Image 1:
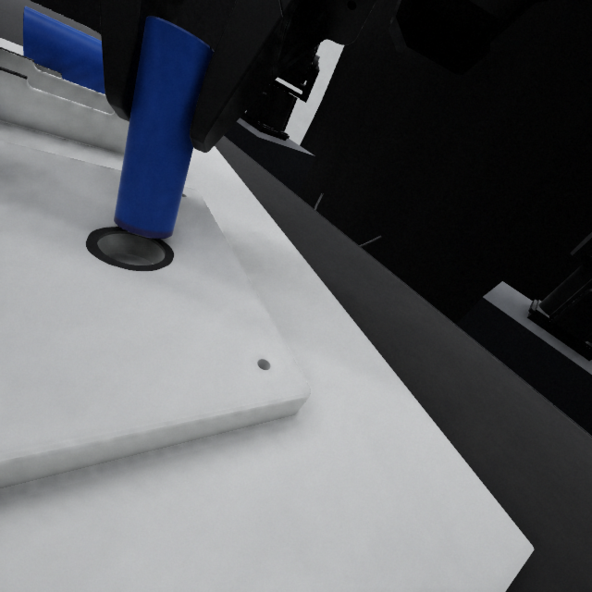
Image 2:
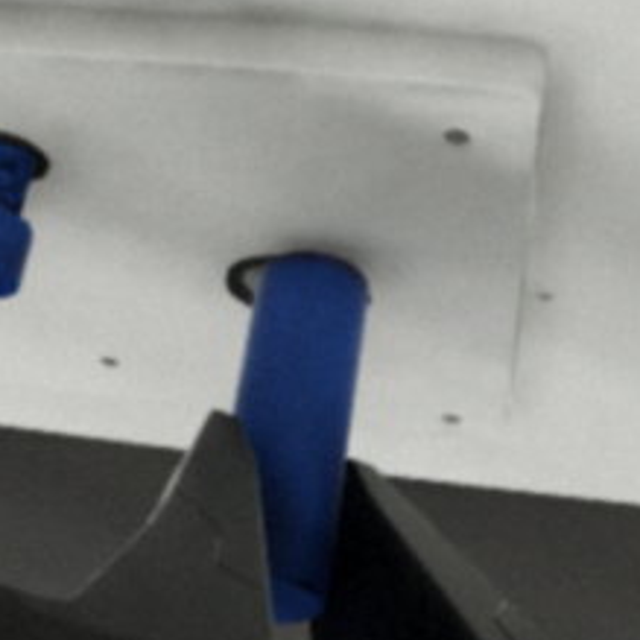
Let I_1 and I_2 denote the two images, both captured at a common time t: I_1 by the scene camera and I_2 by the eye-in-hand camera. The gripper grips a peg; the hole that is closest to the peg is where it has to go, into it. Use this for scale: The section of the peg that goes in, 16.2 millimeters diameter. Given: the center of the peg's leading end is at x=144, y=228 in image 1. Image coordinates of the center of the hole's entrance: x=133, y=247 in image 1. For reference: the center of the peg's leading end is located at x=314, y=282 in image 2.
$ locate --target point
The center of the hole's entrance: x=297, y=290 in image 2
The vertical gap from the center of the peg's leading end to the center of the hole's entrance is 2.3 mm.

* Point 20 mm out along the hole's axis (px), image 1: x=145, y=180
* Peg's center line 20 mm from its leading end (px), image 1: x=157, y=160
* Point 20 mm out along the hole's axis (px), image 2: x=275, y=413
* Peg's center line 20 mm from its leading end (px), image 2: x=294, y=400
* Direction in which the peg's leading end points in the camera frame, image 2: [0.16, -0.82, 0.55]
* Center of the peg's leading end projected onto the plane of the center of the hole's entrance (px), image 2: x=316, y=268
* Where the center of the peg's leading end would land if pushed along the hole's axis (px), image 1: x=142, y=234
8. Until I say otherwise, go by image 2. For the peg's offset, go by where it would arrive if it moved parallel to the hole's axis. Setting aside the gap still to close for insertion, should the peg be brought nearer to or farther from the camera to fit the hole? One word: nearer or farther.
farther
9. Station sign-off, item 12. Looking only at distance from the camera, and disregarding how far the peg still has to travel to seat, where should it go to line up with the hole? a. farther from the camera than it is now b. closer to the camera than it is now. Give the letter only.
a
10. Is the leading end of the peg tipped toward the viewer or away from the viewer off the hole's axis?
Away
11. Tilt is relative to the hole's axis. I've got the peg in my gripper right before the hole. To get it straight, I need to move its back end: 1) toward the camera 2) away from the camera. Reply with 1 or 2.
2
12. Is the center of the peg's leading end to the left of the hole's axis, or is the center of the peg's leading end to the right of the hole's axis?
Right
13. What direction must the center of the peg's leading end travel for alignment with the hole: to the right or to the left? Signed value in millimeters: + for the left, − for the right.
2
